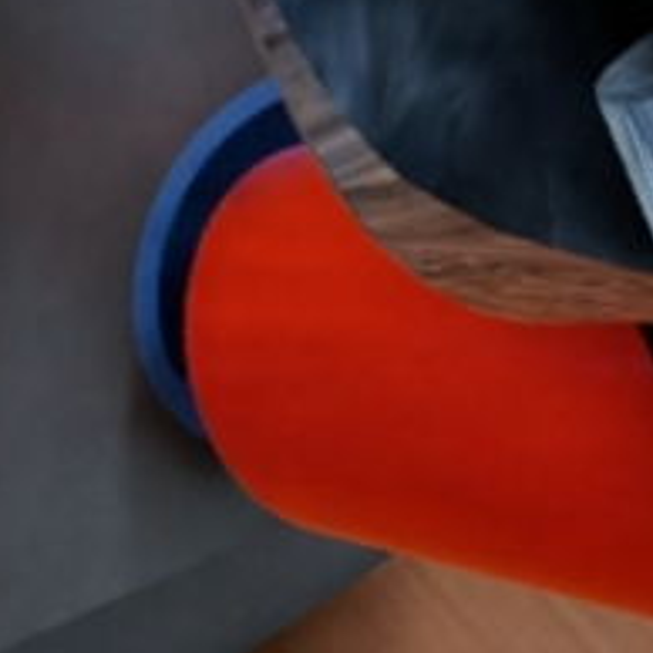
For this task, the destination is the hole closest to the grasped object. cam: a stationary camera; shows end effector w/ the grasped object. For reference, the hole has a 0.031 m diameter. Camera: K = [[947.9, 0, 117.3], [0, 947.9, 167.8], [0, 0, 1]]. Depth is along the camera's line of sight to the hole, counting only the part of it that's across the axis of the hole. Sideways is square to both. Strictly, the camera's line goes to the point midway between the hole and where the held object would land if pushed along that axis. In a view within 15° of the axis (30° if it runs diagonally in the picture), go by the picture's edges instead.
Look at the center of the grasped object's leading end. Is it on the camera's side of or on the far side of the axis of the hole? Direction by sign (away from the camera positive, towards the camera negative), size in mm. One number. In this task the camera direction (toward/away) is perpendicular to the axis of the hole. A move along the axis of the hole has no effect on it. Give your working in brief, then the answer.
Leading end at [337, 331], hole at [314, 264]
Gap along the axis ≈ 7.2 mm
Pushed straight in, it lands at [282, 299]
Its miss has a component of 12.0 px towards the camera
Scale that way ≈ 8.72 px/mm
Offset = 12.0 / 8.72 = 1.4 mm
=> -1.4
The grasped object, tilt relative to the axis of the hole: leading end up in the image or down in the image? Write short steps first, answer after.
Leading end at [337, 331]
20 mm back along its center line: [569, 331]
If it were straight, that would be at [554, 458]
The difference has a component of 118.8 px up in the image
At about 16.53 px/mm, that's 118.8 / 16.53 = 7.2 mm
Its rear end leans asin(7.2 / 20) = 21° that way, so its leading end points down in the image
=> Down
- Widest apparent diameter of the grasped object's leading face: 387 px
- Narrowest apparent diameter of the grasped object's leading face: 287 px
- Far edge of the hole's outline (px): [421, 324]
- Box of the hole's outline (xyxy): [157, 87, 448, 430]
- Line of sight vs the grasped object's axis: 43°
